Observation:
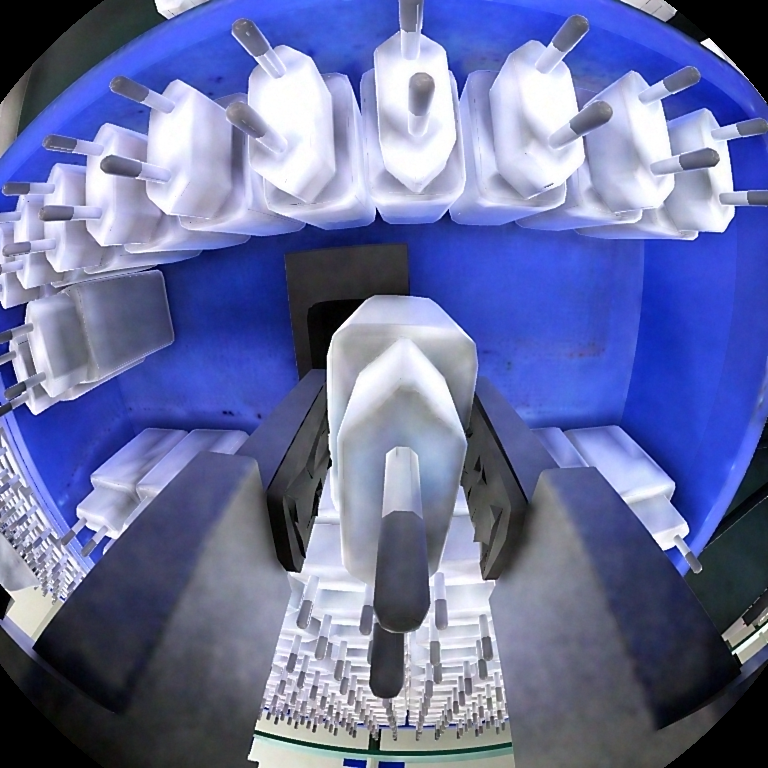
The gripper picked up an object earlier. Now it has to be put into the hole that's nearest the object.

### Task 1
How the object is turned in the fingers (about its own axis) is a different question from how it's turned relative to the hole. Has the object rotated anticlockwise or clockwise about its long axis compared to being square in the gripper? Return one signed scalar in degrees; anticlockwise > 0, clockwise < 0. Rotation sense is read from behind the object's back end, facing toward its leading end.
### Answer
-1

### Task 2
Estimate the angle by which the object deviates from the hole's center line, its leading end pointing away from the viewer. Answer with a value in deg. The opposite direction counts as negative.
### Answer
1

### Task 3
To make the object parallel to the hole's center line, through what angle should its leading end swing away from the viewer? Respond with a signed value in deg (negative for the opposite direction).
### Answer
-1

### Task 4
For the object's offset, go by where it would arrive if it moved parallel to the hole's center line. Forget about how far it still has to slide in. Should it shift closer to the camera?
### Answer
No

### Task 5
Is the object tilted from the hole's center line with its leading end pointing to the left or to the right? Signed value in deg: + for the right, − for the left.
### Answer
-1

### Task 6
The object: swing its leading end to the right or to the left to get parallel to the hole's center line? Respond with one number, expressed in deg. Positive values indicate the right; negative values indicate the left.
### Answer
1

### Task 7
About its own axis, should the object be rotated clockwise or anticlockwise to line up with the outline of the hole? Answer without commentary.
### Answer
Anticlockwise

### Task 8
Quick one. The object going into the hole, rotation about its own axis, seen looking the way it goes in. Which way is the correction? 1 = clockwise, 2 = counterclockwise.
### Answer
2

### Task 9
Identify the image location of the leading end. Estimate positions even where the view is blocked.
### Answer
[398, 356]

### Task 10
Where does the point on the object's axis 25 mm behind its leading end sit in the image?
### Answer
[398, 382]

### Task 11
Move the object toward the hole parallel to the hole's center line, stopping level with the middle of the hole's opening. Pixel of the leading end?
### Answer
[398, 355]

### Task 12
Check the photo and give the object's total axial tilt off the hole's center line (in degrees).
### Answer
1
